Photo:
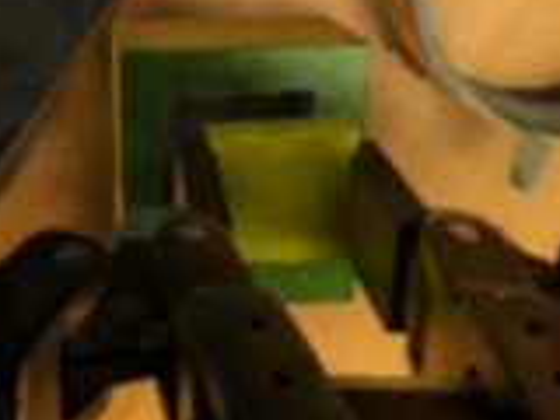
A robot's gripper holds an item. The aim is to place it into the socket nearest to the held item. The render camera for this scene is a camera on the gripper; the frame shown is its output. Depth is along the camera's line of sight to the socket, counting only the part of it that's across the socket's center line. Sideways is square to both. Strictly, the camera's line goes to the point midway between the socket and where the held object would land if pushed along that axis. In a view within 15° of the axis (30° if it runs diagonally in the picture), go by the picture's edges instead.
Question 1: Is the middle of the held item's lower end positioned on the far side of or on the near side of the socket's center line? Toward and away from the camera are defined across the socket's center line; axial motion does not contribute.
Far side

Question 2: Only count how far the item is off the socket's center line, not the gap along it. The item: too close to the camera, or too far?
Too far
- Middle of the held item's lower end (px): (266, 176)
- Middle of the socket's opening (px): (236, 157)
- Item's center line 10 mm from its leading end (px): (275, 191)
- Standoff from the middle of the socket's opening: 4.4 mm
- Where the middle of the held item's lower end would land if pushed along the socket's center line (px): (262, 169)
